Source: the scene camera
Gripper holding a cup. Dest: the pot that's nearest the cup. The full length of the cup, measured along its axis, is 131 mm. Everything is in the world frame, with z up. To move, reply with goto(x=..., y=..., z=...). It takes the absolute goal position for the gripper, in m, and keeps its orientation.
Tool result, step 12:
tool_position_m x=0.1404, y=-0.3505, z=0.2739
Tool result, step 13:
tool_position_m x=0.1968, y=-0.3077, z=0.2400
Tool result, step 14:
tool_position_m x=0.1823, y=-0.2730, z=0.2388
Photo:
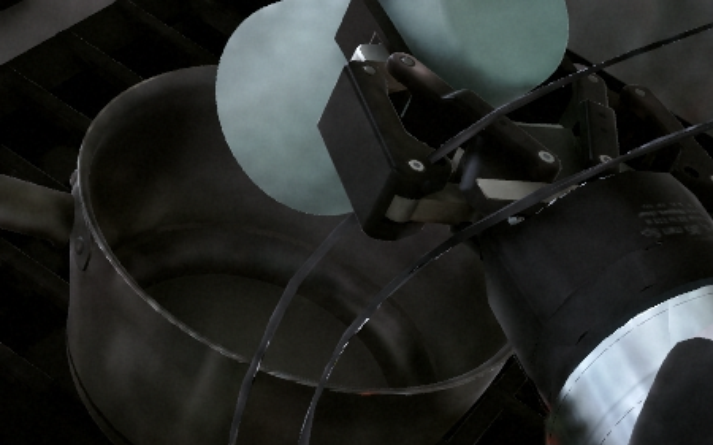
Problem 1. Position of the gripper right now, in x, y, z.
x=0.1823, y=-0.2730, z=0.2388
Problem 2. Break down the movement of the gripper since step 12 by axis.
x=0.0419, y=0.0775, z=-0.0351
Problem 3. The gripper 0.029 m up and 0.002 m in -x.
goto(x=0.1803, y=-0.2730, z=0.2678)
